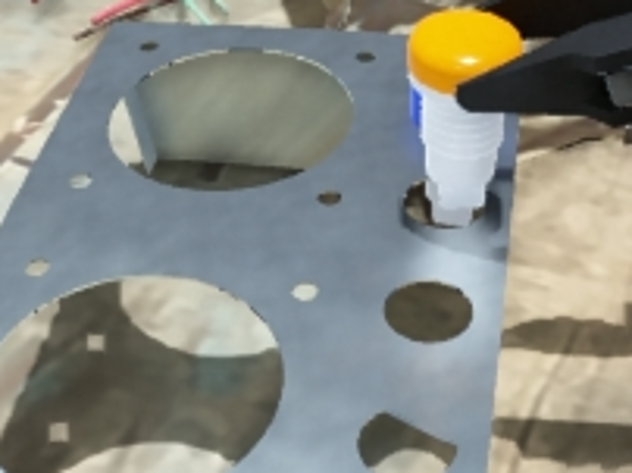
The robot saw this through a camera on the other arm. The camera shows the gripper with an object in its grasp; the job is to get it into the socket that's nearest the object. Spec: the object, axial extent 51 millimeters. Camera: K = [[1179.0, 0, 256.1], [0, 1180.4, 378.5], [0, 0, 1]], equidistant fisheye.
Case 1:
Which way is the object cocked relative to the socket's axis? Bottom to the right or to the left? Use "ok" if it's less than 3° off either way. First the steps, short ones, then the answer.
Bottom at [458, 194]
50 mm back along its center line: [466, 31]
If it were straight, that would be at [465, 29]
The difference has a component of 0.6 px to the right
At about 4.28 px/mm, that's 0.6 / 4.28 = 0.1 mm
Its back end leans asin(0.1 / 50) = 0° that way
So: ok
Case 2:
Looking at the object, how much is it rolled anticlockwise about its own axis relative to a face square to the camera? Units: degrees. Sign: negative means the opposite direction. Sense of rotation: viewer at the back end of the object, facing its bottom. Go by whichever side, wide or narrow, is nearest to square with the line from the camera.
+9
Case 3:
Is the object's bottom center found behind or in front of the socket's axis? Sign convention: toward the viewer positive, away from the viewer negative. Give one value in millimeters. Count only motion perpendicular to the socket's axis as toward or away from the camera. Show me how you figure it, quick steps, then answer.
Bottom at [458, 194], socket at [444, 201]
Gap along the axis ≈ 2.9 mm
Pushed straight in, it lands at [458, 202]
Its miss has a component of 0.3 px toward the viewer
Scale that way ≈ 2.42 px/mm
Offset = 0.3 / 2.42 = 0.1 mm
So: +0.1
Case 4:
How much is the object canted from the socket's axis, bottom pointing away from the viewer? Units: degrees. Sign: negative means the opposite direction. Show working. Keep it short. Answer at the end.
If it were straight, the object would be seen about 51° from end-on
It's seen about 50° from end-on
Its back end leans 51 - 50 = 1° toward the viewer, so its bottom points away from the viewer
So: +1
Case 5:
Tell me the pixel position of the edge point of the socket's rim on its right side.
[486, 203]
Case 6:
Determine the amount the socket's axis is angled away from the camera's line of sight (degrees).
51°
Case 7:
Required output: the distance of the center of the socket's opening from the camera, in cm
31.1 cm
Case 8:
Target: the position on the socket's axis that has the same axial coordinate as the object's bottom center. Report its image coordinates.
[445, 193]
